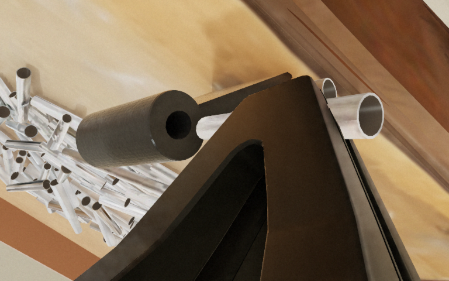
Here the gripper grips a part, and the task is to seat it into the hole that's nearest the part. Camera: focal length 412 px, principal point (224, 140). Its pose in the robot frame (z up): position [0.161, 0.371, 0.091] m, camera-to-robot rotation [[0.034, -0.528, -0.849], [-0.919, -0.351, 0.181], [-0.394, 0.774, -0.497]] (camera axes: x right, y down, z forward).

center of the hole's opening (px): (178, 125)
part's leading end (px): (206, 128)
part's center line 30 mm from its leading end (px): (317, 119)
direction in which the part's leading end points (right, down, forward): [-0.66, 0.03, 0.75]
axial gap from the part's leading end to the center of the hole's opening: 12.8 mm
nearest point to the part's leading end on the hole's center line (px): (214, 118)
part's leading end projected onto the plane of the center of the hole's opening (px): (171, 134)
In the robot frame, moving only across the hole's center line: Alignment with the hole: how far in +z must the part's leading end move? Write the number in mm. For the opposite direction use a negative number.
-3.4
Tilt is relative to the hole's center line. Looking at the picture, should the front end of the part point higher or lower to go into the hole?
lower
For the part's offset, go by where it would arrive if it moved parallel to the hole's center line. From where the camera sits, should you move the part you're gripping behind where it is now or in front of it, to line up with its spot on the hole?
Behind
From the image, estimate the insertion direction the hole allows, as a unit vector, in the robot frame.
[-0.67, 0.74, 0.00]
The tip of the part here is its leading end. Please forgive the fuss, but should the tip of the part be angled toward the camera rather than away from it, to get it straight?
Yes
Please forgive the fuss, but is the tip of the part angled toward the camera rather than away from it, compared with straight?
No
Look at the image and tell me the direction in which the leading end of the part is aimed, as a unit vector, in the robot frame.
[-0.67, 0.73, -0.09]
